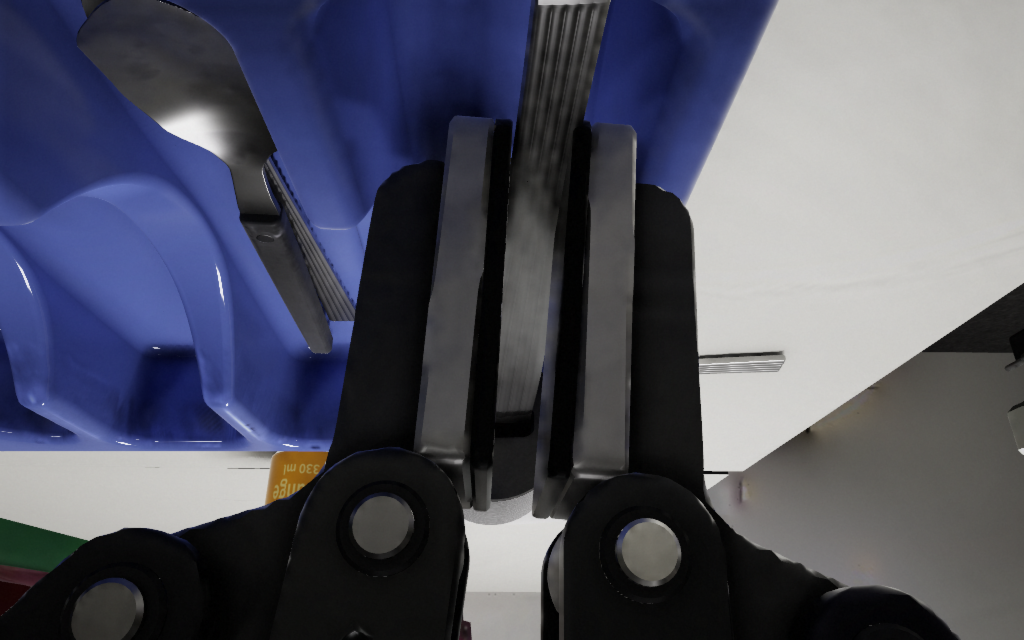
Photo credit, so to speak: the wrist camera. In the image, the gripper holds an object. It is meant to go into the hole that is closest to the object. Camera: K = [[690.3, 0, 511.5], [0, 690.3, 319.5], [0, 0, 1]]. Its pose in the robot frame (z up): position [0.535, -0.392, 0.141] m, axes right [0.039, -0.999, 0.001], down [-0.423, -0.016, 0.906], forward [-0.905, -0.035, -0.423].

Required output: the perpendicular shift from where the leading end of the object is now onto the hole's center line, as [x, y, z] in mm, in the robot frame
[0.0, 1.9, 1.7]
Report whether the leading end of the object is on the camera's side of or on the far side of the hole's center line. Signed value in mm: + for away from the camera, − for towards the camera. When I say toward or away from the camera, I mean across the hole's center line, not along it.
1.8
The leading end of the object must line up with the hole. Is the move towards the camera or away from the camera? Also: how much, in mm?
towards, 1.8 mm
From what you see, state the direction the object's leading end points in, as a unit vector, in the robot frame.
[-1.00, 0.02, 0.02]
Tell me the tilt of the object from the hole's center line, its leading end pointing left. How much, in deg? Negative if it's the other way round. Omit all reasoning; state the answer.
1
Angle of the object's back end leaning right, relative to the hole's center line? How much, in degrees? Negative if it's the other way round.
1
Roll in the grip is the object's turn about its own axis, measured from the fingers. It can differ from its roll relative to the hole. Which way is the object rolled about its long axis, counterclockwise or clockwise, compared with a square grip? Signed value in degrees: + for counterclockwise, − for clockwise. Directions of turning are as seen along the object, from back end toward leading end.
11
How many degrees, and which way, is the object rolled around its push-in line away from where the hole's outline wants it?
7° counterclockwise.
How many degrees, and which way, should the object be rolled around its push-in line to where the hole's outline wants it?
7° clockwise.
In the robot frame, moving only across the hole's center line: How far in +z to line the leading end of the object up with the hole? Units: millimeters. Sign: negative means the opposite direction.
1.7
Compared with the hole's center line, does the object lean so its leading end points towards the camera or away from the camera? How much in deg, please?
towards, 1°
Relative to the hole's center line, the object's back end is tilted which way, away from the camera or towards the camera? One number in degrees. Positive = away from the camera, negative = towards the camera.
1
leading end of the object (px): (501, 415)
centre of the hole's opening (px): (493, 423)
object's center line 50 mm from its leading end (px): (515, 321)
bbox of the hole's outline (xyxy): [451, 409, 534, 437]
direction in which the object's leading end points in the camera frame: [-0.06, 0.44, 0.90]
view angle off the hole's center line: 16°
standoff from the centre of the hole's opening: 1.2 mm
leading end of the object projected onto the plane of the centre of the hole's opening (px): (501, 416)
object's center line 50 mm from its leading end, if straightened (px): (508, 325)
